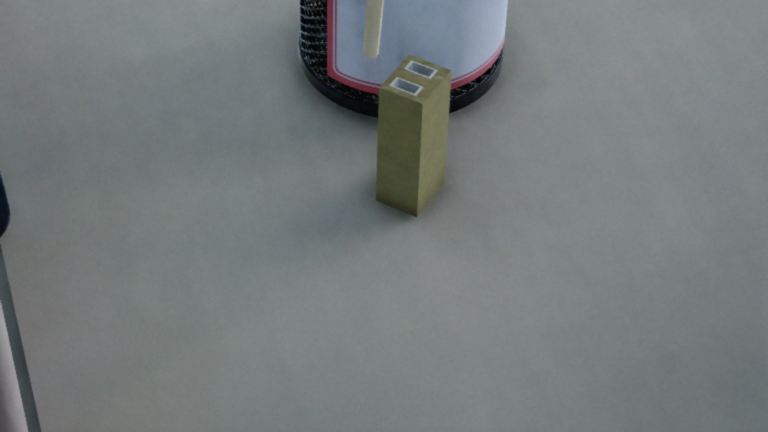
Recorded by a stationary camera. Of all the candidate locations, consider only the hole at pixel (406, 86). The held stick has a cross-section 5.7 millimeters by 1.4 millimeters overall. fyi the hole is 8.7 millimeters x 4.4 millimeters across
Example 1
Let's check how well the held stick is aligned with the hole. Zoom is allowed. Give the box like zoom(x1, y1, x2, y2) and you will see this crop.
zoom(280, 0, 450, 170)
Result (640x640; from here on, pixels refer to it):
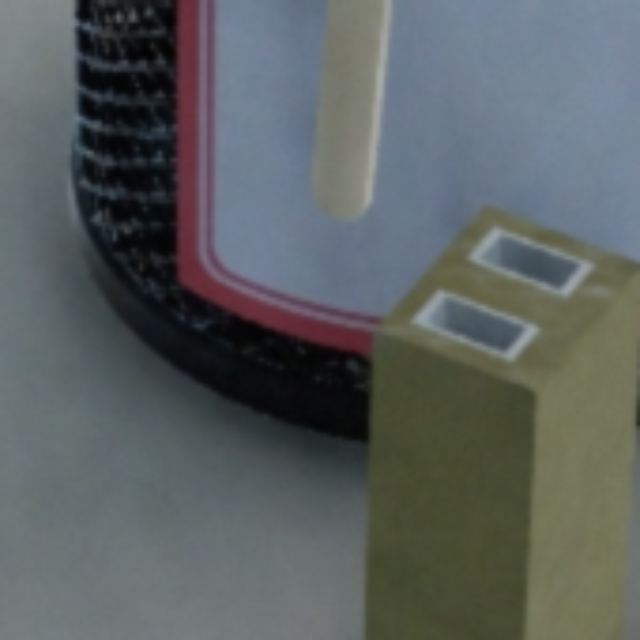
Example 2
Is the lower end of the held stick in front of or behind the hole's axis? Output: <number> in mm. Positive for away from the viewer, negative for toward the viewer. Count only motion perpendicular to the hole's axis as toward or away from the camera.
5
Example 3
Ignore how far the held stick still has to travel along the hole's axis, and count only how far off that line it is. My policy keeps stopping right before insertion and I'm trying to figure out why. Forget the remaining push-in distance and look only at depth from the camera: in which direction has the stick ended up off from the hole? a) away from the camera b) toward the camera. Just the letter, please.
a
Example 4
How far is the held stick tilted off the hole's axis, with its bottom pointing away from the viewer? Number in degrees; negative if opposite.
-7
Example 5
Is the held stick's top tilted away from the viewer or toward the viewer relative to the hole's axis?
Away
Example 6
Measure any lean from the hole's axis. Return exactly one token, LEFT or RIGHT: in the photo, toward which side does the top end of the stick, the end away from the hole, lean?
RIGHT
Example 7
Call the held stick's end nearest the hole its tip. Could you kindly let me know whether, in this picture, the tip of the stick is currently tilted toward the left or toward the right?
The tip is tilted toward the left.
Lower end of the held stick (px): [338, 216]
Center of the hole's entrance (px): [475, 324]
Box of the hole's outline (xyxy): [423, 296, 527, 353]
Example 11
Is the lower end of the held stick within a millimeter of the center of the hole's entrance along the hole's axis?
No
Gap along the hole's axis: 9 mm
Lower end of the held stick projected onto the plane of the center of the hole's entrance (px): [337, 288]
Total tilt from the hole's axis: 8°
